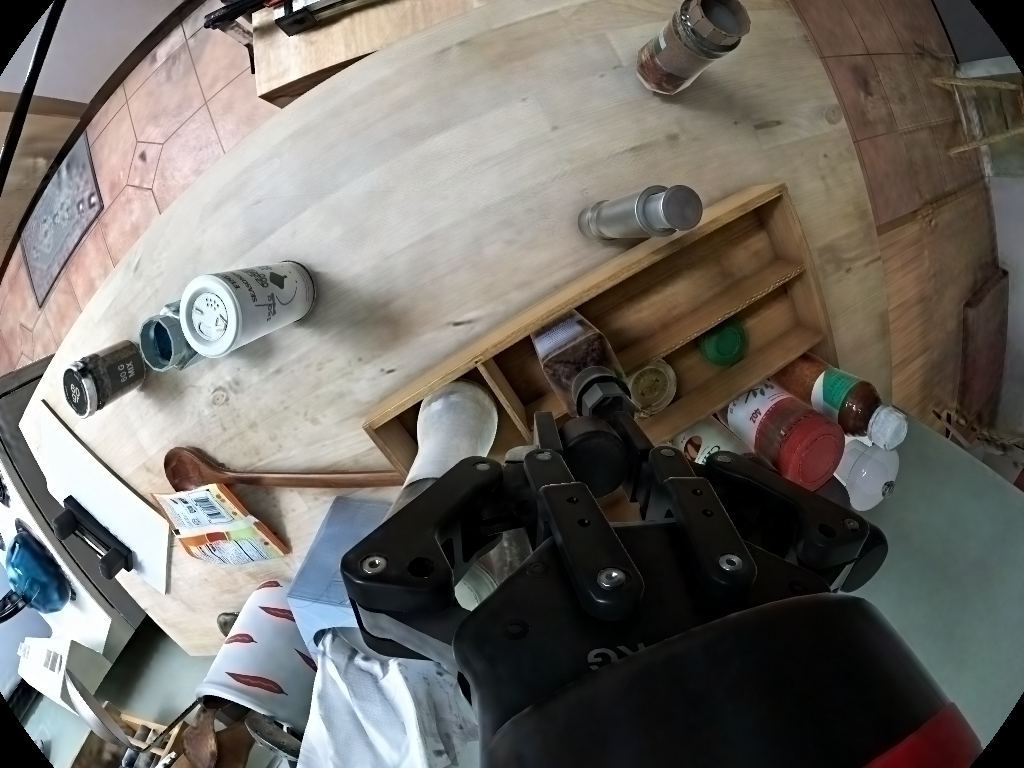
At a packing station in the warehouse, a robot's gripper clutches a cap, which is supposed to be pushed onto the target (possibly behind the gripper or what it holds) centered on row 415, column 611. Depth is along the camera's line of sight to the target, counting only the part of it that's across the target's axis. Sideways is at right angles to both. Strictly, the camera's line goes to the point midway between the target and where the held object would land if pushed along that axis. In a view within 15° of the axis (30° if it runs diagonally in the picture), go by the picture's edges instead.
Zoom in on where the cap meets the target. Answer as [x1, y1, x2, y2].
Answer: [480, 330, 680, 530]
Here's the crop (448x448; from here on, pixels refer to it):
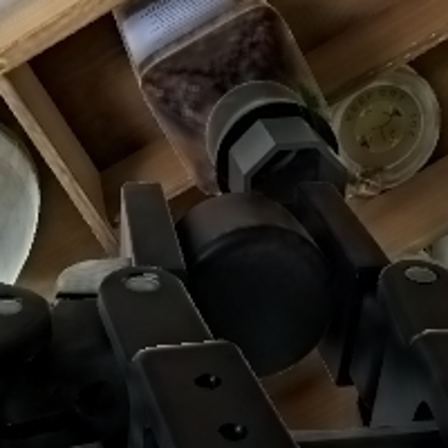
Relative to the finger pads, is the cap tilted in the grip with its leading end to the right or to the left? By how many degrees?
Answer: 0°
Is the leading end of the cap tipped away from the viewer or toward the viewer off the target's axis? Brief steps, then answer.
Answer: Leading end at (234, 264)
10 mm back along its center line: (246, 287)
If it were straight, that would be at (246, 292)
The difference has a component of 4.3 px toward the viewer
At about 5.05 px/mm, that's 4.3 / 5.05 = 0.9 mm
Its back end leans asin(0.9 / 10) = 5° that way, so its leading end points away from the viewer
=> away
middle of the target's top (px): (295, 192)
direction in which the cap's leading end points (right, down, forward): [-0.03, -0.24, 0.97]
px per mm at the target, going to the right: 5.2
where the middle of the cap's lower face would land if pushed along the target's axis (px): (217, 223)
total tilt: 5°
